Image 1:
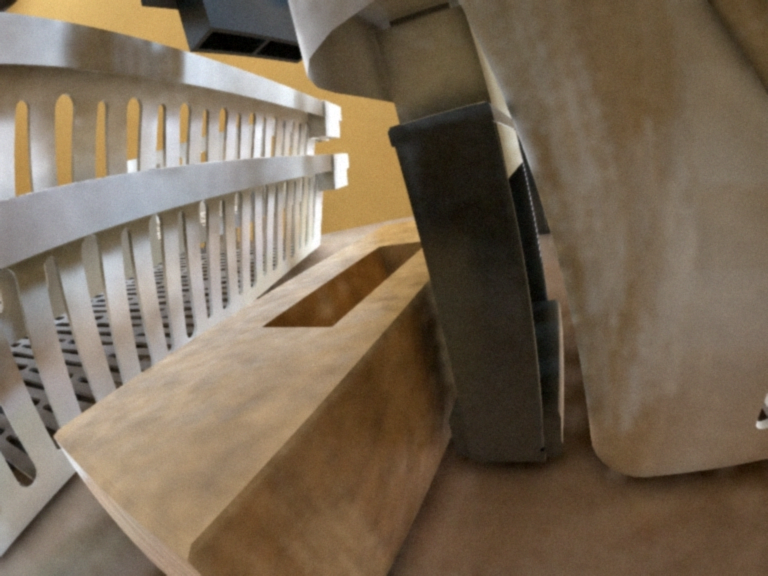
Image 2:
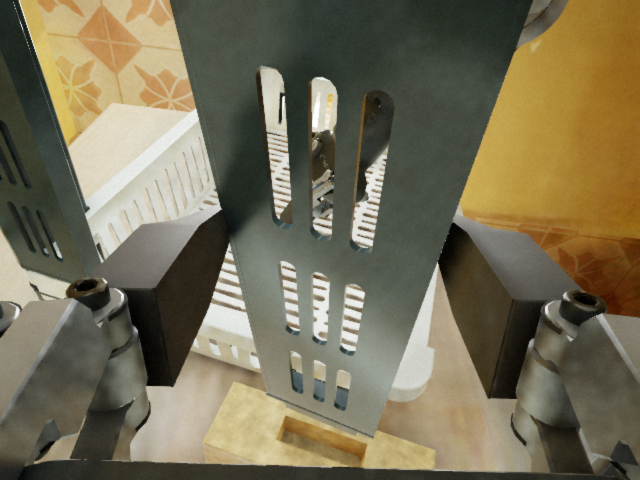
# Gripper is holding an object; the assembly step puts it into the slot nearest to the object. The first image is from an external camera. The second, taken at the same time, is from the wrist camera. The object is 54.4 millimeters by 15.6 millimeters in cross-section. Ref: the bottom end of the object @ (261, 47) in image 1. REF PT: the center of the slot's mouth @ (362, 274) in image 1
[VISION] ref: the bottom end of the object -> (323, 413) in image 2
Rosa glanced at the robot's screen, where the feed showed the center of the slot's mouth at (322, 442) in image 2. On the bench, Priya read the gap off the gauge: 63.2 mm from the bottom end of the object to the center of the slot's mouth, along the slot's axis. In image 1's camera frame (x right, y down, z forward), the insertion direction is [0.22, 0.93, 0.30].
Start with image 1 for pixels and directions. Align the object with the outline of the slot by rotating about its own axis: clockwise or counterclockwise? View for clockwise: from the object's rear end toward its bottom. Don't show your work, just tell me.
Counterclockwise

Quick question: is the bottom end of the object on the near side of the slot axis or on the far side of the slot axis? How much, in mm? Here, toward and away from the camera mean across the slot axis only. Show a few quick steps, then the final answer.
Image 1: bottom at (261, 47), slot at (362, 274)
Image 2: bottom at (323, 413), slot at (322, 442)
Let g be the gap along the axis, d the offset away from image 1's camera, and s the offset to the right in image 1
s ≈ -11.1 mm
In image 1 it looks 63.3 mm out along the axis: 0.97 g + 0.25 d + 0.02 s = 63.3
In image 2 it looks -2.4 mm across the axis (right is positive): -0.86 d - 0.51 s = -2.4
Solving: g = 63.1 mm, d = 9.4 mm
Answer: 9.4 mm to the far side

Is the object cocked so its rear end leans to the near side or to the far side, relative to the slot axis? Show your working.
If it were straight, the object would be seen about 113° from end-on
It's seen about 121° from end-on
Its rear end leans 121 - 113 = 8° to the far side, so its bottom points to the near side
Answer: Far side

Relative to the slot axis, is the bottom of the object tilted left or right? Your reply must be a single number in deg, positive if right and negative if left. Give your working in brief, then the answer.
Bottom at (261, 47)
10 mm back along its center line: (250, 19)
If it were straight, that would be at (254, 15)
The difference has a component of 5.1 px left
At about 3.81 px/mm, that's 5.1 / 3.81 = 1.3 mm
Its rear end leans asin(1.3 / 10) = 7° that way, so its bottom points right
Answer: 7
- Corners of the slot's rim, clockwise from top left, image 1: (261, 327), (379, 246), (430, 240), (332, 326)
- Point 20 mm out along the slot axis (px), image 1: (342, 193)
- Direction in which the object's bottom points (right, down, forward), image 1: [0.37, 0.91, 0.18]
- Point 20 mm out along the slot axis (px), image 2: (325, 427)
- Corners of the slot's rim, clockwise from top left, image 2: (285, 415), (367, 444), (361, 470), (275, 439)
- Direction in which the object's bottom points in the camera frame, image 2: [-0.01, 0.63, 0.78]
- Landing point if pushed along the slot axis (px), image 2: (313, 463)
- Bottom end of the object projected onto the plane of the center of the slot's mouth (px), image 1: (318, 277)

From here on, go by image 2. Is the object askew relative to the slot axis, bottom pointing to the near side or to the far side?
Far side

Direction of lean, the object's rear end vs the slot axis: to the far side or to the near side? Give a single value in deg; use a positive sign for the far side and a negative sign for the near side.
-11
